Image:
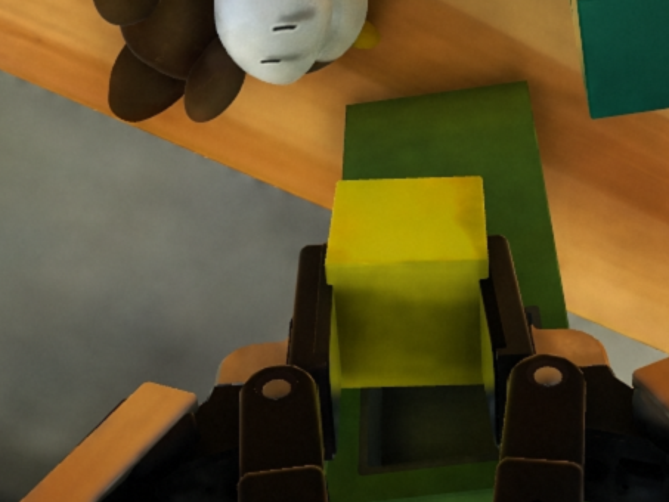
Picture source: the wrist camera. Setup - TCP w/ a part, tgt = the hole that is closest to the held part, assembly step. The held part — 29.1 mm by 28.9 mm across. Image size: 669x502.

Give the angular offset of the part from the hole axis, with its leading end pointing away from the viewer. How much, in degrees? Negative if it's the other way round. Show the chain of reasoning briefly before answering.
Leading end at (414, 338)
20 mm back along its center line: (410, 257)
If it were straight, that would be at (398, 267)
The difference has a component of 8.9 px away from the viewer
At about 3.59 px/mm, that's 8.9 / 3.59 = 2.5 mm
Its back end leans asin(2.5 / 20) = 7° that way, so its leading end points toward the viewer
Answer: -7

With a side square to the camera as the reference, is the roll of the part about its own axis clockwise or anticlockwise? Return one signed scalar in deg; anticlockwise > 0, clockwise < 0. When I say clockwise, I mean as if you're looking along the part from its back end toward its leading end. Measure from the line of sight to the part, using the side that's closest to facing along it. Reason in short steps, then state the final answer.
Across its leading end, its midline runs from (342, 340) to (487, 336)
Square to the camera, that would run from (342, 343) to (486, 334)
So it's rolled about 3° clockwise
Answer: -3

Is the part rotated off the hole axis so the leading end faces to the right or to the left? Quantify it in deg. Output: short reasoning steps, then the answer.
Leading end at (414, 338)
20 mm back along its center line: (410, 257)
If it were straight, that would be at (398, 267)
The difference has a component of 13.7 px to the right
At about 5.24 px/mm, that's 13.7 / 5.24 = 2.6 mm
Its back end leans asin(2.6 / 20) = 7° that way, so its leading end points to the left
Answer: left, 7°

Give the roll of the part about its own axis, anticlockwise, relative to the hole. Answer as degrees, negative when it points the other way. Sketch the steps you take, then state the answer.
Across its leading end, its midline runs from (342, 340) to (487, 336)
Matched to the hole, that would run from (342, 341) to (487, 335)
So it's rolled about 1° clockwise
Answer: -1

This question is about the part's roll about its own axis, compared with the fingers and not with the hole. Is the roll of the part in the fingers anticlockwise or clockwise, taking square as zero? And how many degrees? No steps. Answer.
clockwise, 1°

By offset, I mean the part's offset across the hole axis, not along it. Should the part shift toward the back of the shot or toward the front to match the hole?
Toward the front
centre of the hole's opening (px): (453, 385)
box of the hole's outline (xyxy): [366, 311, 549, 467]
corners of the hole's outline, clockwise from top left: (369, 331), (531, 311), (549, 446), (366, 467)
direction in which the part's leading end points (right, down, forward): [0.04, 0.87, 0.50]
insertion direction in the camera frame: [0.15, 0.78, 0.61]
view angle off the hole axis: 40°
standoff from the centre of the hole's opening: 5.0 mm
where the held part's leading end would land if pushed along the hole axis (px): (418, 355)
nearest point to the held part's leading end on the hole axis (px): (450, 368)
